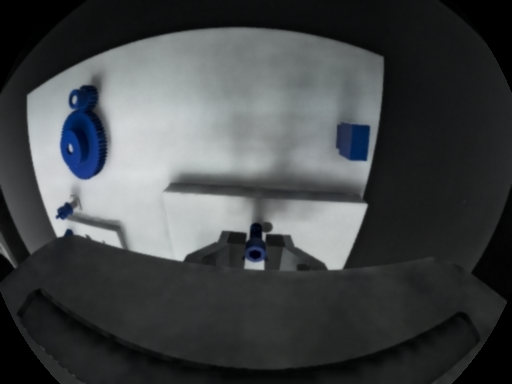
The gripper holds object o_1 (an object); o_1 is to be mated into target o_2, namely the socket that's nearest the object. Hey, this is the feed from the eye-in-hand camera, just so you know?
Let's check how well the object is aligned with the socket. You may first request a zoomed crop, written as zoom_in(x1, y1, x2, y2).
zoom_in(210, 180, 310, 280)
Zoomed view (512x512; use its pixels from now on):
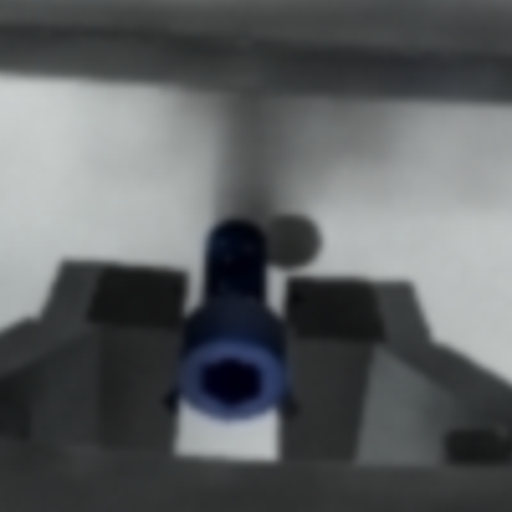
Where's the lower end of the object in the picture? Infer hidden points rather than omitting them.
(236, 241)
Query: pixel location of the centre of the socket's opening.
(289, 243)
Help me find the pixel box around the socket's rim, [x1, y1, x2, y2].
[257, 215, 321, 269]
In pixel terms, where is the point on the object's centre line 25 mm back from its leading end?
(232, 363)
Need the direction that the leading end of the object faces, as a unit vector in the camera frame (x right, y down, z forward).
[0.02, -0.39, 0.92]
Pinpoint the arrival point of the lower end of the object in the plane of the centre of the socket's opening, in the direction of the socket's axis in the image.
(236, 232)
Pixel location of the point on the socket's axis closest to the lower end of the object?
(290, 252)
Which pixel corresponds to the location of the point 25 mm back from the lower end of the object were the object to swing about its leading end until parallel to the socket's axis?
(235, 365)
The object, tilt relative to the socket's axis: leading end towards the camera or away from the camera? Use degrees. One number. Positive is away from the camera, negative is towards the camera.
1
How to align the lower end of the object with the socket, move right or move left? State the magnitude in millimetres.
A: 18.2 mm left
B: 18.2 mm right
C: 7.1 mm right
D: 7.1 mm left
C
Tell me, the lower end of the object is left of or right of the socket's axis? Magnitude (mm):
Left, 7.1 mm
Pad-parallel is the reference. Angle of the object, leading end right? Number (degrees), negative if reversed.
0
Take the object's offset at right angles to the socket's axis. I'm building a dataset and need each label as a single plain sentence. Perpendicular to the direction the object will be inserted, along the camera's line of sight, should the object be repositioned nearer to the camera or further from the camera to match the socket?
It should be repositioned further from the camera.
